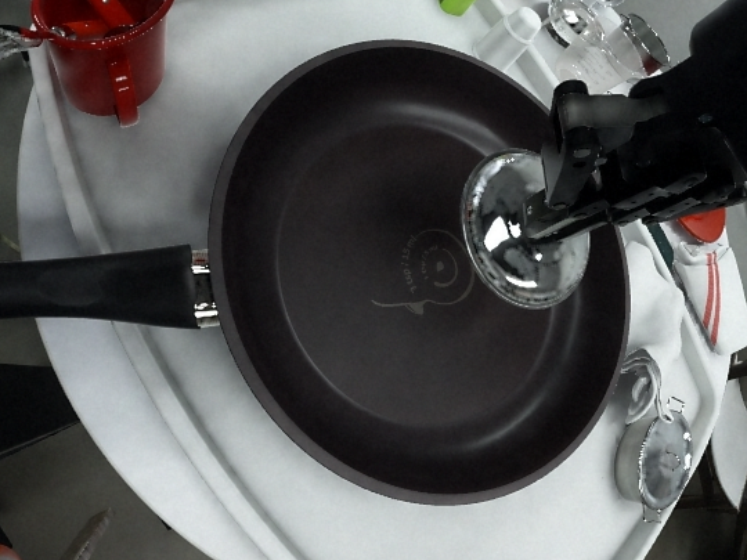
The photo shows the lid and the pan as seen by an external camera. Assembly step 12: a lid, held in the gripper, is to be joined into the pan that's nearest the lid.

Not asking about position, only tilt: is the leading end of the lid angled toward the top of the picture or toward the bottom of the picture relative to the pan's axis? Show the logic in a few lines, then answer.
Leading end at [530, 226]
10 mm back along its center line: [541, 222]
If it were straight, that would be at [542, 221]
The difference has a component of 1.2 px toward the bottom of the picture
At about 1.78 px/mm, that's 1.2 / 1.78 = 0.7 mm
Its rear end leans asin(0.7 / 10) = 4° that way, so its leading end points toward the top of the picture
=> Up
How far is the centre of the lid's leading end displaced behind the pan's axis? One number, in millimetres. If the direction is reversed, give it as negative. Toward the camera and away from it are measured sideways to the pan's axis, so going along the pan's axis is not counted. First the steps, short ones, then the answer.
Leading end at [530, 226], pan at [476, 245]
Gap along the axis ≈ 34.8 mm
Pushed straight in, it lands at [494, 243]
Its miss has a component of 16.8 px away from the viewer
Scale that way ≈ 1.21 px/mm
Offset = 16.8 / 1.21 = 13.9 mm
=> +13.9
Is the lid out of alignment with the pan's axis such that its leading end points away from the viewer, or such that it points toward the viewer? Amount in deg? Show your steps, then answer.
If it were straight, the lid would be seen about 47° from end-on
It's seen about 41° from end-on
Its rear end leans 47 - 41 = 6° toward the viewer, so its leading end points away from the viewer
=> Away, 6 deg
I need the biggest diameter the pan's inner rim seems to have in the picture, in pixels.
459 px
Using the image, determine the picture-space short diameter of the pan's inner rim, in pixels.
386 px
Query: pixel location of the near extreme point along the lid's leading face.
[466, 257]
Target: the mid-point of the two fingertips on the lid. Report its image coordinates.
[543, 221]
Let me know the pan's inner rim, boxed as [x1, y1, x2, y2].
[222, 48, 624, 493]
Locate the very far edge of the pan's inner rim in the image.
[597, 186]
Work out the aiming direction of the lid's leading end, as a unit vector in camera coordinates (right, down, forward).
[-0.38, 0.27, 0.88]
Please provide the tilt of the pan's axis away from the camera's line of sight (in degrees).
39 deg
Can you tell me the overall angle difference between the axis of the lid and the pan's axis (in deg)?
7 deg
